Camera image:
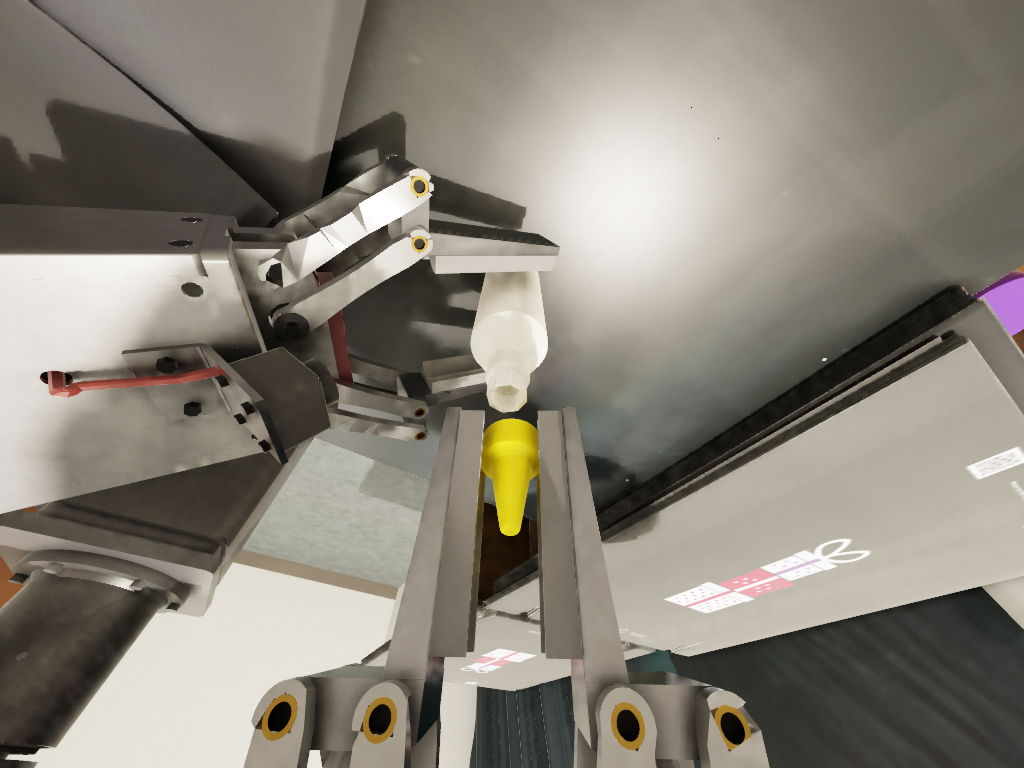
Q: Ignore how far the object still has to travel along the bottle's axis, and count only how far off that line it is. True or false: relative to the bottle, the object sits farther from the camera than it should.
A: True
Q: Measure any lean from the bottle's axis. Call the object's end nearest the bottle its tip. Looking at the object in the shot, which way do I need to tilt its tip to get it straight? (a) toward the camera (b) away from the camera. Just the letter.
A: a
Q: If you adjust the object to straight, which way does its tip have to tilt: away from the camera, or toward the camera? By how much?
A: Toward the camera, 4 degrees
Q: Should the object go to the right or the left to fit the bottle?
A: It should go to the left.
